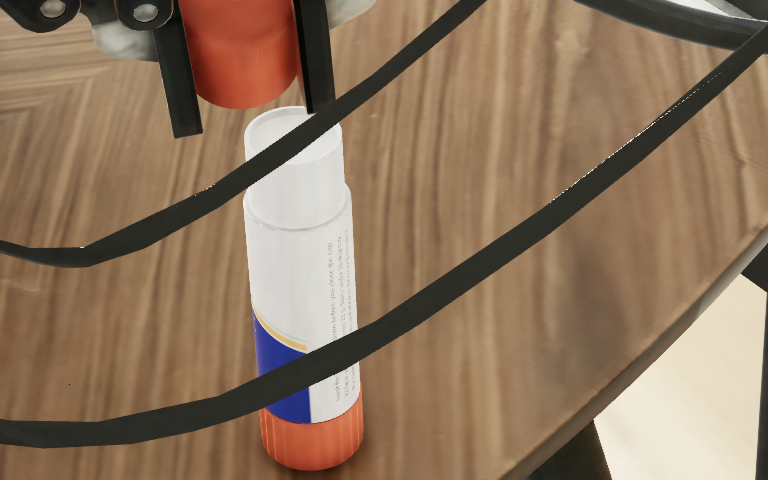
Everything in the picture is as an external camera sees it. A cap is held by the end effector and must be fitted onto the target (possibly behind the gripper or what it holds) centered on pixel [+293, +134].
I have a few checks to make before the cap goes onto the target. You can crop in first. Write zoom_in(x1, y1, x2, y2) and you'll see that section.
zoom_in(30, 0, 360, 330)
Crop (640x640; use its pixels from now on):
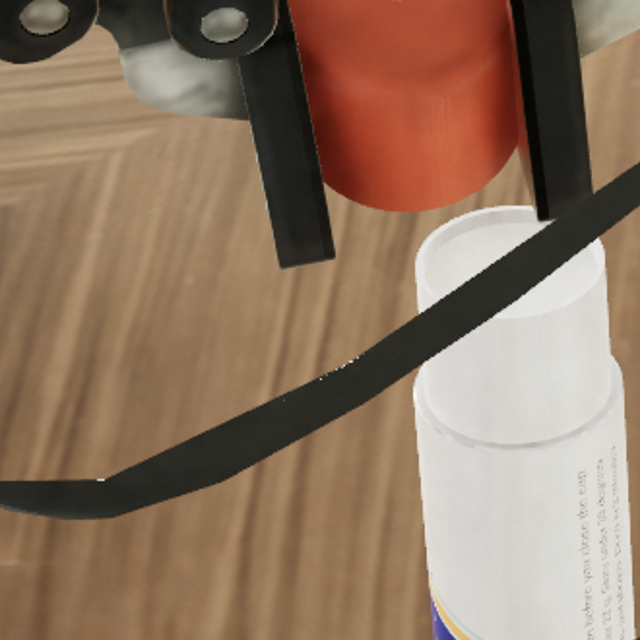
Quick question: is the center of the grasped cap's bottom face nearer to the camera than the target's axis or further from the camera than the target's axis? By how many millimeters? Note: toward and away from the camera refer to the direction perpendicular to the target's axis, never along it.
Nearer, 7.6 mm
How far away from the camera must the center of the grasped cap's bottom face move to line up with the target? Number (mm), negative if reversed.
7.6
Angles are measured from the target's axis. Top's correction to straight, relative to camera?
24.1° away from the camera.
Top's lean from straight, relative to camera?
24.1° toward the camera.
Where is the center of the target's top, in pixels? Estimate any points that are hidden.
(510, 260)
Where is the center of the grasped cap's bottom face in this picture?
(408, 113)
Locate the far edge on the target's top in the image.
(505, 205)
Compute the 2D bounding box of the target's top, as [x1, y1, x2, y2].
[416, 205, 604, 318]
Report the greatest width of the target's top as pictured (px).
190 px
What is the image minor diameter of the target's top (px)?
112 px
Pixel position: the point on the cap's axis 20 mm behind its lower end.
(399, 20)
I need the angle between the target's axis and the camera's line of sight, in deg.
53.7°
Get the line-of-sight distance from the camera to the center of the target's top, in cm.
55.6 cm
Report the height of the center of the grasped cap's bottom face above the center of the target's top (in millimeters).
27.8 mm
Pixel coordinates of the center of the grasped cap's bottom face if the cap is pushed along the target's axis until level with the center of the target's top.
(424, 304)
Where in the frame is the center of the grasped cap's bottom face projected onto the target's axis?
(497, 70)
